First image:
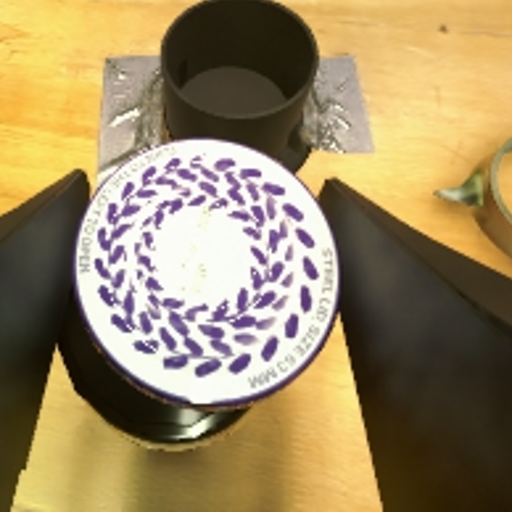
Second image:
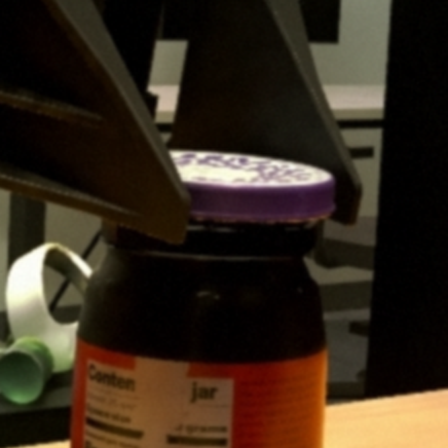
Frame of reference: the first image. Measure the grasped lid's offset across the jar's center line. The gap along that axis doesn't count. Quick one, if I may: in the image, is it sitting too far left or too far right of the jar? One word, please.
right
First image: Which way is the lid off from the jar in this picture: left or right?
right
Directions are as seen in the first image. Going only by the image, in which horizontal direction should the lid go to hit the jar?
Leftward
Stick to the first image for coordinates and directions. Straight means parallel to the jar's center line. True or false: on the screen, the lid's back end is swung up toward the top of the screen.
True
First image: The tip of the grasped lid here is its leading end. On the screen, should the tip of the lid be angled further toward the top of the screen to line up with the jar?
Yes
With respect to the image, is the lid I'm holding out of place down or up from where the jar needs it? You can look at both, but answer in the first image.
up
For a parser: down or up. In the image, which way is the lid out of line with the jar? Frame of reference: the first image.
up
